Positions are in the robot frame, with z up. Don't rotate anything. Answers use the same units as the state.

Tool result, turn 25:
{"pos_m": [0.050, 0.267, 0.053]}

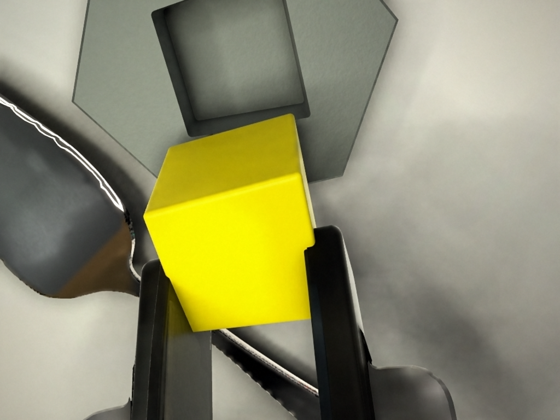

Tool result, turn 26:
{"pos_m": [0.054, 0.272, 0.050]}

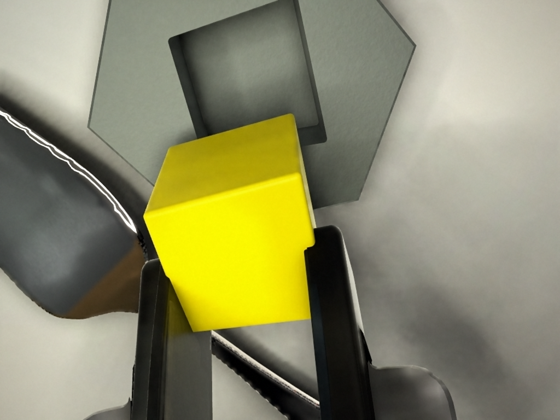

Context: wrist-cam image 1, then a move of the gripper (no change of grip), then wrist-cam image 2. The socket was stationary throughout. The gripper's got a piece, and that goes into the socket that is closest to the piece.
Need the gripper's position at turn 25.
[0.050, 0.267, 0.053]

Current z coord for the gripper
0.050 m
